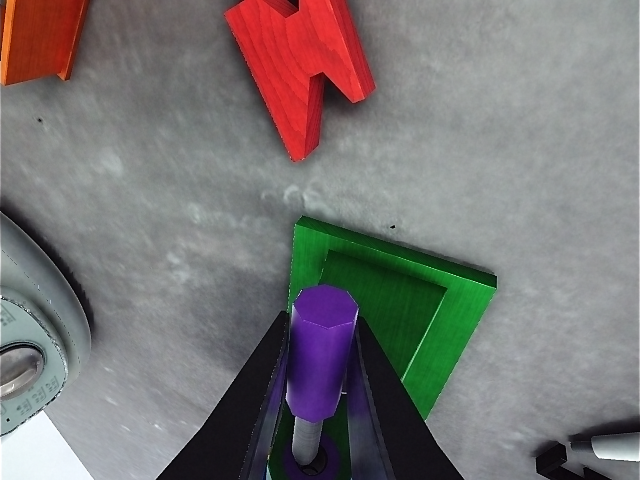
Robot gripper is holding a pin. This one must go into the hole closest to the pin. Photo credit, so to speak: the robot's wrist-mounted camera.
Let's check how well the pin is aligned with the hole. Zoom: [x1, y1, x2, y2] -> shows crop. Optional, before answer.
[250, 380, 350, 480]
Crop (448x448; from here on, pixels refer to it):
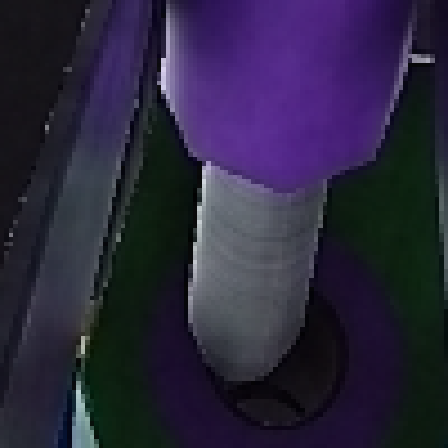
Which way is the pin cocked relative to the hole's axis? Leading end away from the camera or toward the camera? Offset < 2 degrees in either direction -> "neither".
toward
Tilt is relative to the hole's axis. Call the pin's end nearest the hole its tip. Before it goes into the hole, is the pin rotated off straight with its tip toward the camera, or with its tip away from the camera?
It's rotated with its tip toward the camera.
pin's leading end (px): (241, 340)
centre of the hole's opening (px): (276, 351)
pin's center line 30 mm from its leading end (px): (281, 70)
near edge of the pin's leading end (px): (232, 388)
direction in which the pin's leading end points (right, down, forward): [-0.10, 0.84, 0.53]
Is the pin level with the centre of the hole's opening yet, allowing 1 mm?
yes
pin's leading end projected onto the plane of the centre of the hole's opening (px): (240, 346)
